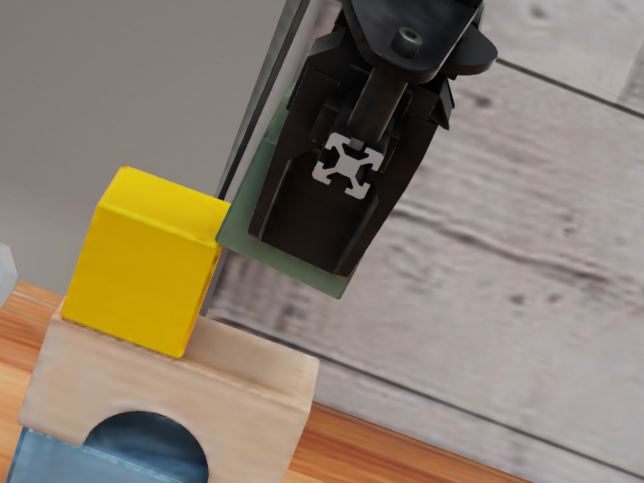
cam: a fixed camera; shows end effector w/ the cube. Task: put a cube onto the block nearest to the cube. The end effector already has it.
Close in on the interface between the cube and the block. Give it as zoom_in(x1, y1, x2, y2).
zoom_in(80, 140, 410, 470)
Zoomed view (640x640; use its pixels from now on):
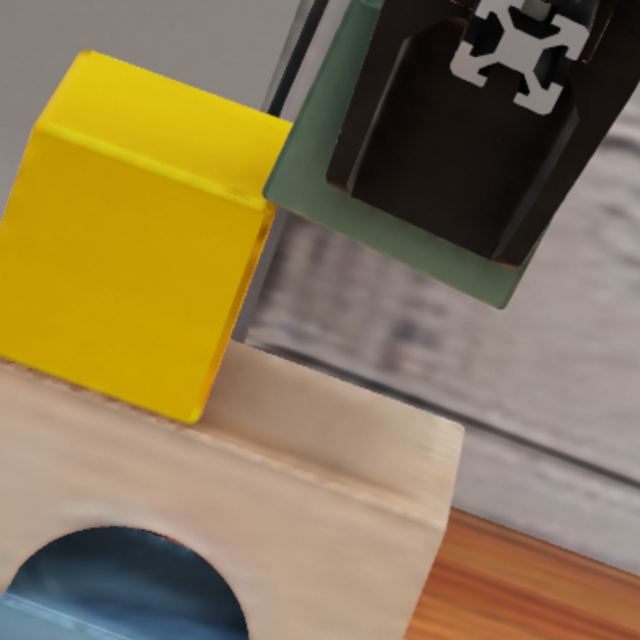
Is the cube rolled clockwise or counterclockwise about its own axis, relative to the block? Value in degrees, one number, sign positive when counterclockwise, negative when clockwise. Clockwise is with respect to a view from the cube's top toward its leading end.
-2
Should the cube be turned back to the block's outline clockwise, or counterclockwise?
counterclockwise
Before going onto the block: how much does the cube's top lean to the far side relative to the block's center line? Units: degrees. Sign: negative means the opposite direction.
-13
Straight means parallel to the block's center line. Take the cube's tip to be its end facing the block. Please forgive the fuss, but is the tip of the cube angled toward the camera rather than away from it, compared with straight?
No
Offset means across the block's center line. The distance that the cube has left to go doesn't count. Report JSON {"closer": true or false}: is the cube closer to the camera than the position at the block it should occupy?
{"closer": true}
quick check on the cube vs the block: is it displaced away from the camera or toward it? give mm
toward the camera, 2.5 mm
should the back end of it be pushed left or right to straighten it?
left
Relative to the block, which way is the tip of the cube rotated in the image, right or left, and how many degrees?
Left, 4 degrees
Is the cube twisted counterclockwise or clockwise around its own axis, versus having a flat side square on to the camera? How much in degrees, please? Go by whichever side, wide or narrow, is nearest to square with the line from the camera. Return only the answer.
2° counterclockwise
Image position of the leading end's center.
[407, 193]
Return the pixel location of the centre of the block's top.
[335, 426]
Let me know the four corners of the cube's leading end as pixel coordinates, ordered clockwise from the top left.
[318, 80], [546, 189], [503, 314], [258, 198]
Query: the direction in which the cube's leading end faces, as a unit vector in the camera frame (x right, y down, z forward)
[-0.39, 0.76, 0.53]
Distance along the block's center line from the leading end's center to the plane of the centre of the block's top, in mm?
31.4 mm
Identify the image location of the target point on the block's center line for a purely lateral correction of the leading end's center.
[426, 193]
